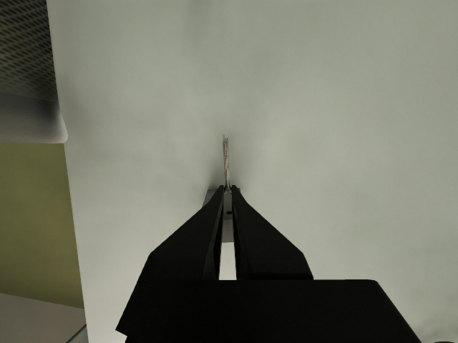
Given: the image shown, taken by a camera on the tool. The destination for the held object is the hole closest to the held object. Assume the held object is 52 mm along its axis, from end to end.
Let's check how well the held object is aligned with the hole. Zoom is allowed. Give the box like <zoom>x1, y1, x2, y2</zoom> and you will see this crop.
<zoom>170, 120, 270, 220</zoom>
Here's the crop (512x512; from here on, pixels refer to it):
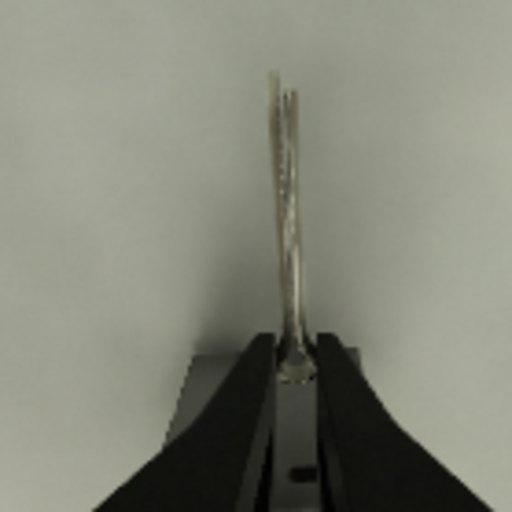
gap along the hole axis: 0.0194 m
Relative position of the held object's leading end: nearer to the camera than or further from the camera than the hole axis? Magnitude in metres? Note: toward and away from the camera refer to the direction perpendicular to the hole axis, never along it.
nearer, 0.0017 m
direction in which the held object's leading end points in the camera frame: [0.03, 0.85, 0.53]
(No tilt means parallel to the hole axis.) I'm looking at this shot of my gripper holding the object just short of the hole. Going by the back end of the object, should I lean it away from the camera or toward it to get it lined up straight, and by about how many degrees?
Away from the camera, 14°
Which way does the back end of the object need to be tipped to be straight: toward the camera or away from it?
The back end needs to be tipped away from the camera.
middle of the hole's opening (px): (312, 473)
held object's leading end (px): (296, 381)
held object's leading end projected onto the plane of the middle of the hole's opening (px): (303, 480)
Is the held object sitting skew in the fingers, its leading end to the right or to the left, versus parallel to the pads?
right
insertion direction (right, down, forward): [0.05, 0.95, 0.31]
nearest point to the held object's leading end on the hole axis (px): (307, 375)
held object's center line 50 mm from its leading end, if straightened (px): (277, 73)
